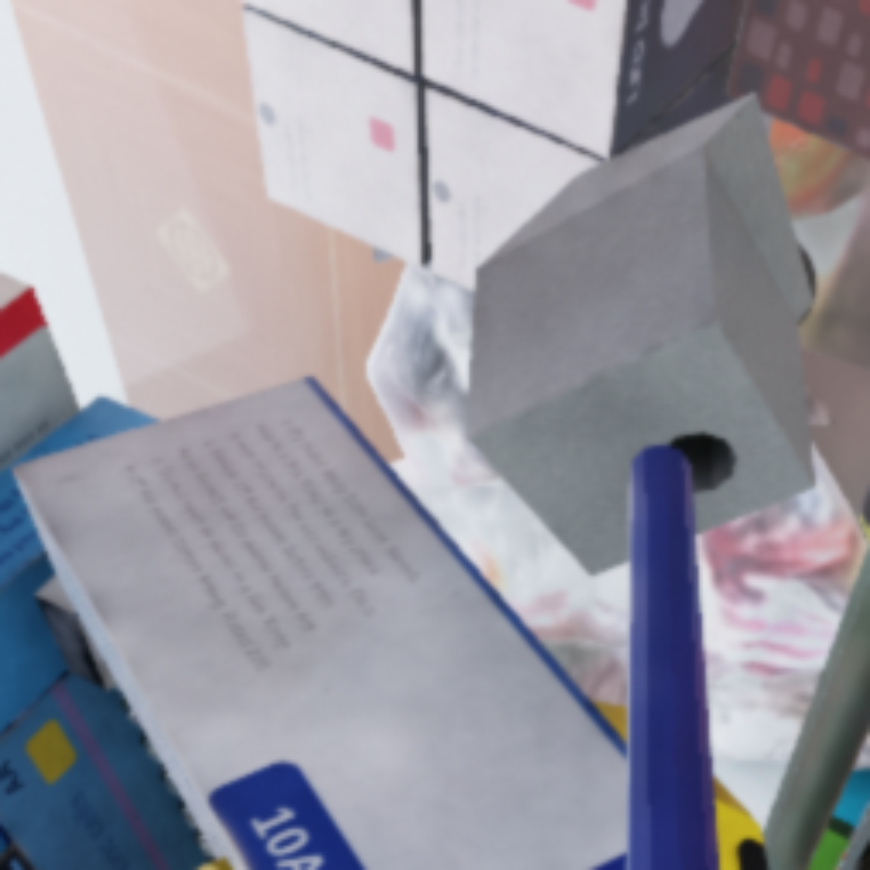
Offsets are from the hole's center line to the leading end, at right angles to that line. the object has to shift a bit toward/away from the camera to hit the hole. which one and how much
away, 10.4 mm

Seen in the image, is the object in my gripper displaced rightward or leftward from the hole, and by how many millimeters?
Leftward, 4.8 mm

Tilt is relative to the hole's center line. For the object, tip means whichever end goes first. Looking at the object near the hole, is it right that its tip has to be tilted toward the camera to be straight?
Yes

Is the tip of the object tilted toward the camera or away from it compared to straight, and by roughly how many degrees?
Away from the camera, 9°
